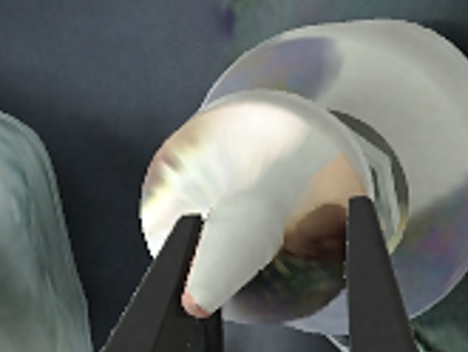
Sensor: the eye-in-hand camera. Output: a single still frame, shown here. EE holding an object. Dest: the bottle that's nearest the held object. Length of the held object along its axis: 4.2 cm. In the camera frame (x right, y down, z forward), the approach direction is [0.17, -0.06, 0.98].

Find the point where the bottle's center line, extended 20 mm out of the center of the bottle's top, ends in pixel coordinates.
[285, 239]

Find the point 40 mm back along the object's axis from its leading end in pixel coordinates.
[201, 298]

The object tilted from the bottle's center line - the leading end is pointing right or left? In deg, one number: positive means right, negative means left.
0

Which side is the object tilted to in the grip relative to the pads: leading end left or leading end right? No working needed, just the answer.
Right

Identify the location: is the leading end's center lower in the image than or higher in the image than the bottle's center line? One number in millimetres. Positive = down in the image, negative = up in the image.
-4.6

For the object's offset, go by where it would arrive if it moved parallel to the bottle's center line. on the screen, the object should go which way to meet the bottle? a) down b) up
a

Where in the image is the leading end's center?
[268, 191]

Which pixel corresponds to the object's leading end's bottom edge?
[272, 289]

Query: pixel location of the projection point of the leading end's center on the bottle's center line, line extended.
[302, 218]

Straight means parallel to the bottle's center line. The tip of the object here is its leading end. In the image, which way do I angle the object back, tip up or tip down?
Tip down

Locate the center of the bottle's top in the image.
[308, 211]
